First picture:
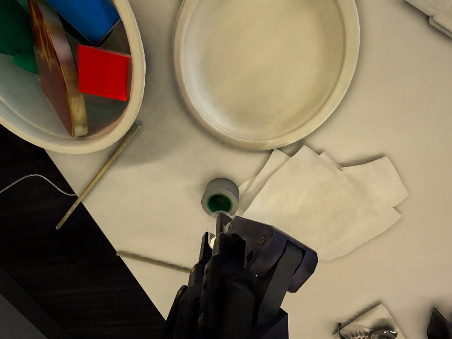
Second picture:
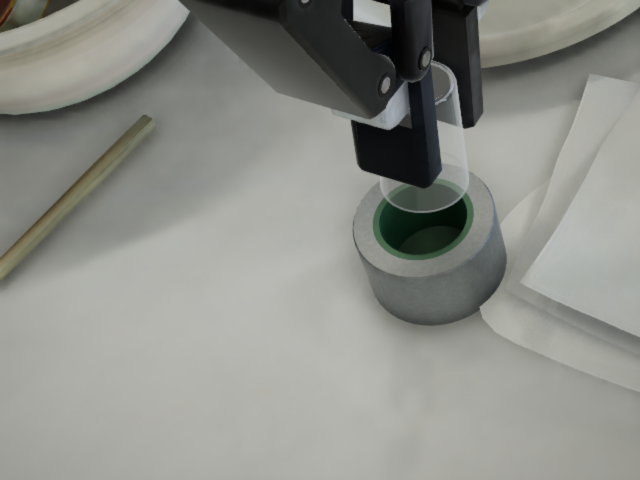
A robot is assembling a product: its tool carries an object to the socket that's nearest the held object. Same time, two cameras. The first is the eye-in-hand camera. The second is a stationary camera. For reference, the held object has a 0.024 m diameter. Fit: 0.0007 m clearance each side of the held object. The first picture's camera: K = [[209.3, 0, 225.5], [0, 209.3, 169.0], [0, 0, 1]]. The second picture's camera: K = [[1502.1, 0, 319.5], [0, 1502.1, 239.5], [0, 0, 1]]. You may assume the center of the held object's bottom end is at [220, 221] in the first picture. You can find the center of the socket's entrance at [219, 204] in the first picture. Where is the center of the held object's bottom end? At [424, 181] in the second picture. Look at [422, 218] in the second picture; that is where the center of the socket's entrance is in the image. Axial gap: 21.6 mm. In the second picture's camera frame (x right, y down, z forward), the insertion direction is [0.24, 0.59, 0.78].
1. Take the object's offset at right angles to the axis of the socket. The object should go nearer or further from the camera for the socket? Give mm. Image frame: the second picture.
Further, 5.4 mm.
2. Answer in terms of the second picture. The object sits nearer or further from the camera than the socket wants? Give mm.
Nearer, 5.4 mm.
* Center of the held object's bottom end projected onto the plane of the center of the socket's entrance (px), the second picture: [438, 229]
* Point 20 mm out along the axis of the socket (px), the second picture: [409, 174]
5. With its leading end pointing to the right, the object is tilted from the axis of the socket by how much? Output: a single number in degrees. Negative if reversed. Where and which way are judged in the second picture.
-8
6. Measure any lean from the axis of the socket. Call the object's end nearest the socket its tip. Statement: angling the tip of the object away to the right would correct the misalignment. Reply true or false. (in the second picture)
true
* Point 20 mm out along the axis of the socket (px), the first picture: [216, 215]
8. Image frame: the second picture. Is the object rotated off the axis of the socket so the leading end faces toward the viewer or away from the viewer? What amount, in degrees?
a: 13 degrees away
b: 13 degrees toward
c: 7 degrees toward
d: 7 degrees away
c
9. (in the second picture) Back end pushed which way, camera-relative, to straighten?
Toward the camera.
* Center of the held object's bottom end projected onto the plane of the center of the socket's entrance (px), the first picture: [223, 208]
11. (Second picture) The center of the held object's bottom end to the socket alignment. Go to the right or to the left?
Left
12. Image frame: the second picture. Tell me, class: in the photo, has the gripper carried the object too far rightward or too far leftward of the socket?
It has carried it too far rightward.
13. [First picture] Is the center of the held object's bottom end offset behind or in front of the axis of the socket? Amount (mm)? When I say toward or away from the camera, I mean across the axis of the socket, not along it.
4.1 mm behind
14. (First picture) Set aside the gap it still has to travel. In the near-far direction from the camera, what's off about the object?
It's too far from the camera.
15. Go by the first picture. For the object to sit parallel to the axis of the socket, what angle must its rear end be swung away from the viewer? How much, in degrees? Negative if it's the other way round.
9
